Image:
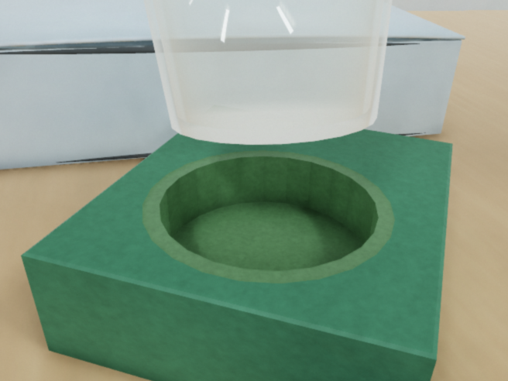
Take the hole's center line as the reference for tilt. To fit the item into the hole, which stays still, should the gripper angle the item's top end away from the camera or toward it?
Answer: Angle the top end 8.6 degrees toward the camera.

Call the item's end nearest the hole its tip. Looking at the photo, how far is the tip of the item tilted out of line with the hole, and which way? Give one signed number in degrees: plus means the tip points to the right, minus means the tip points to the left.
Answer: 4.6°

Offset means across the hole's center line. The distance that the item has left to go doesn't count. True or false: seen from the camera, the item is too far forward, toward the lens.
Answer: False

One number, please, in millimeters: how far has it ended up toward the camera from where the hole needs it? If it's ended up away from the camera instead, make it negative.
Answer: -9 mm
